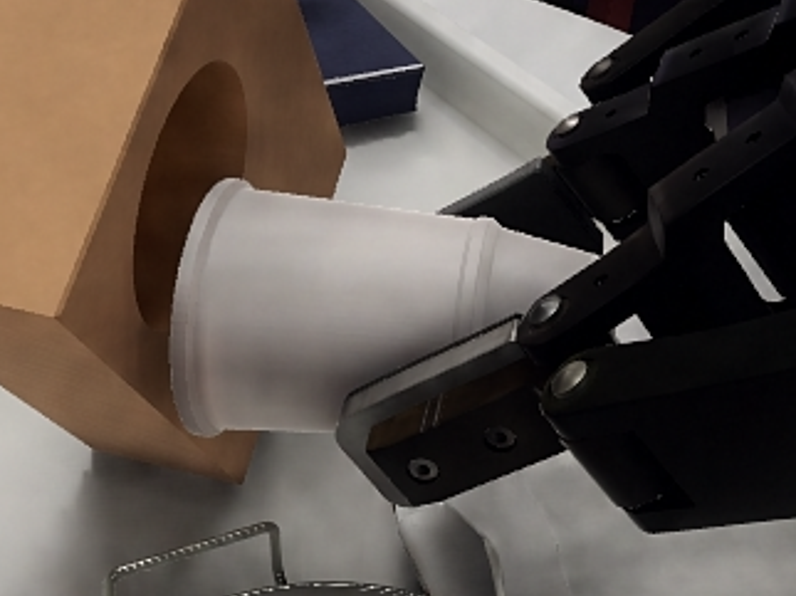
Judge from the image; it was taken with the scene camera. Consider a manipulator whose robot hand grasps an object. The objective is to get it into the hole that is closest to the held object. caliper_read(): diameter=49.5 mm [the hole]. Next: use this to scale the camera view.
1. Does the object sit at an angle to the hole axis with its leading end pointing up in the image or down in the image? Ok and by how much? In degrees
7 degrees down
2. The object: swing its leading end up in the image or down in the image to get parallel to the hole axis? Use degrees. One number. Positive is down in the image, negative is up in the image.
-7
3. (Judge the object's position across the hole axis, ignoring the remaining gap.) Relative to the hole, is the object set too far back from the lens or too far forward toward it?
Too far back from the lens, 5 mm.
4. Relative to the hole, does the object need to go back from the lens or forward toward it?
Forward toward the lens, 5 mm.
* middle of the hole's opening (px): (195, 195)
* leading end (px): (215, 304)
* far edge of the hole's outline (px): (236, 209)
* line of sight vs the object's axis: 72 degrees
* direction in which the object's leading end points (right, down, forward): [-0.99, -0.06, 0.12]
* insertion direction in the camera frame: [-0.97, -0.18, 0.14]
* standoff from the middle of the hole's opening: 7 mm
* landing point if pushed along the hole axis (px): (179, 296)
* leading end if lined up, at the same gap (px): (232, 203)
